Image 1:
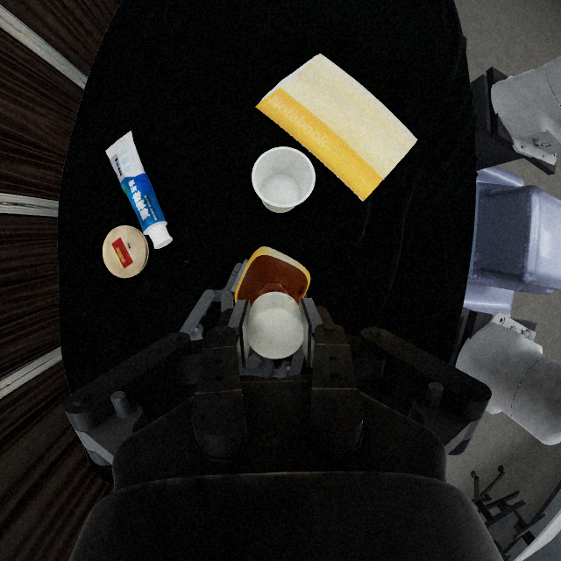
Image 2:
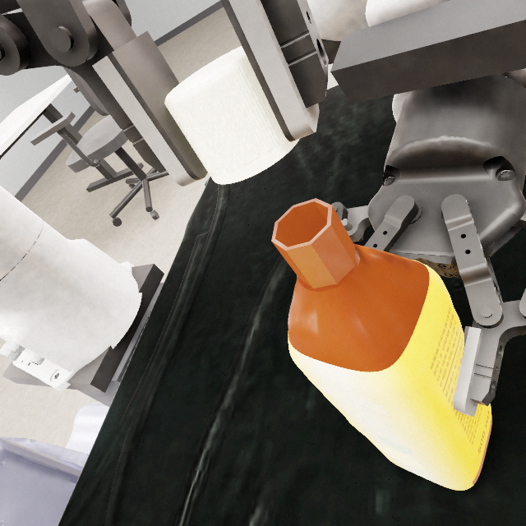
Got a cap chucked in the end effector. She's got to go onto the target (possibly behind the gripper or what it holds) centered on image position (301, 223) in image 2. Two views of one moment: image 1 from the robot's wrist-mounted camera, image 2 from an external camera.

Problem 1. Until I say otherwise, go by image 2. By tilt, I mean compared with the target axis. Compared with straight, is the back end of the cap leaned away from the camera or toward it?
Away from the camera
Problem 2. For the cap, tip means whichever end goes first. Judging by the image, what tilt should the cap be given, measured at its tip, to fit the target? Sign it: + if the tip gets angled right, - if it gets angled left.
4°
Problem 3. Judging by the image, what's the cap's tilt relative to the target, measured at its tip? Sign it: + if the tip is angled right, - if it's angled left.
-4°
